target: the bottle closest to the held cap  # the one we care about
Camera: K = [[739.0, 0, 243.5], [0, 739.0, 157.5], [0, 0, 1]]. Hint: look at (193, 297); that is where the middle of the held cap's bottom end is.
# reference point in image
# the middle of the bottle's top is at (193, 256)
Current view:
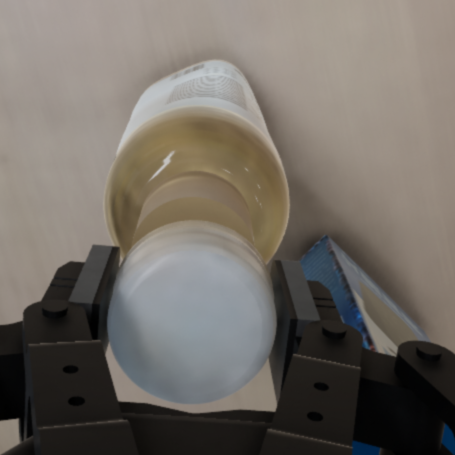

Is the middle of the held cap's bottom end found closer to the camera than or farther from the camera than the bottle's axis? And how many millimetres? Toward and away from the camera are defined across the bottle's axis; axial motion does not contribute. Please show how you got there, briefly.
Leading end at (193, 297), bottle at (193, 256)
Gap along the axis ≈ 19.5 mm
Pushed straight on, it lands at (195, 266)
Its miss has a component of 10.4 px farther from the camera
Scale that way ≈ 3.29 px/mm
Offset = 10.4 / 3.29 = 3.2 mm
Answer: farther, 3.2 mm

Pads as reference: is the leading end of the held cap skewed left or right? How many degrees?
right, 1°

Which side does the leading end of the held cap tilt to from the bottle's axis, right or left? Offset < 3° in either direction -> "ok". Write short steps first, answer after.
Leading end at (193, 297)
20 mm back along its center line: (192, 328)
If it were straight, that would be at (191, 335)
The difference has a component of 0.8 px right
At about 4.33 px/mm, that's 0.8 / 4.33 = 0.2 mm
Its back end leans asin(0.2 / 20) = 1° that way, so its leading end points left
Answer: ok

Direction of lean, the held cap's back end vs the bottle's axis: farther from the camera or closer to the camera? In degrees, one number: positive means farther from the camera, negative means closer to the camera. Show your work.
Leading end at (193, 297)
20 mm back along its center line: (192, 328)
If it were straight, that would be at (191, 335)
The difference has a component of 7.1 px closer to the camera
At about 3.91 px/mm, that's 7.1 / 3.91 = 1.8 mm
Its back end leans asin(1.8 / 20) = 5° that way, so its leading end points farther from the camera
Answer: -5

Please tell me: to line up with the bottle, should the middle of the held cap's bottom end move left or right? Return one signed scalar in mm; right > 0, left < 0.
-0.8

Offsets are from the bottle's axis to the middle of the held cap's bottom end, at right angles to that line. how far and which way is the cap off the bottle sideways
0.8 mm right

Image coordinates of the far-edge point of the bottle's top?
(189, 313)

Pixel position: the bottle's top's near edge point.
(197, 196)

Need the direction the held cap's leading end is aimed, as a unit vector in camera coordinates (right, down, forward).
[-0.05, -0.17, 0.98]

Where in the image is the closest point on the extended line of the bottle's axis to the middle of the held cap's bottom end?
(191, 285)
